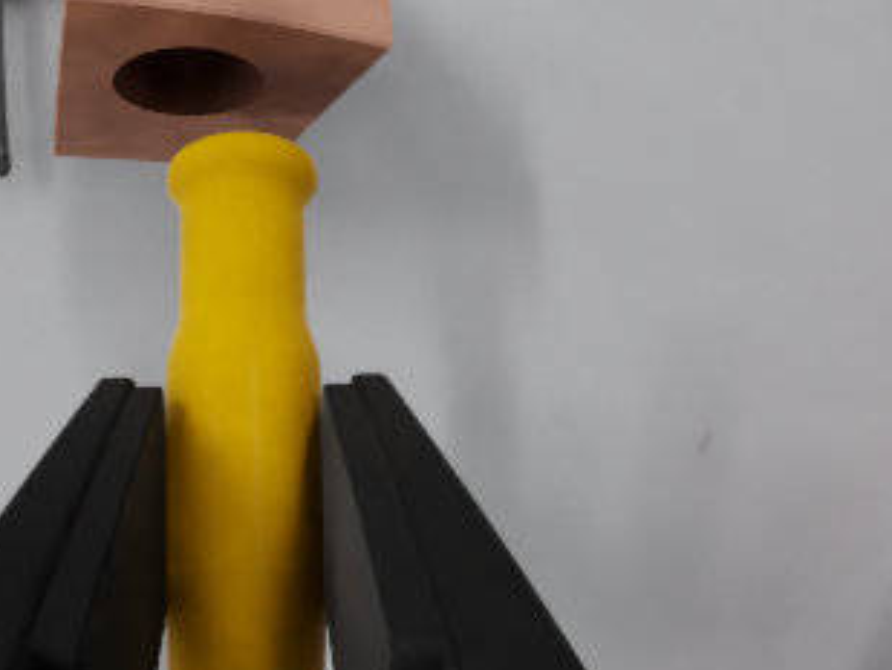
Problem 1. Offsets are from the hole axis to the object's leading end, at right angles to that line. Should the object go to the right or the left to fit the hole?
It should go to the left.

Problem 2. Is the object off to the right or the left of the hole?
It's off to the right.

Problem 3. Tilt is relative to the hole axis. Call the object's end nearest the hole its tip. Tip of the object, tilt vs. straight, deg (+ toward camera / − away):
-10.1°
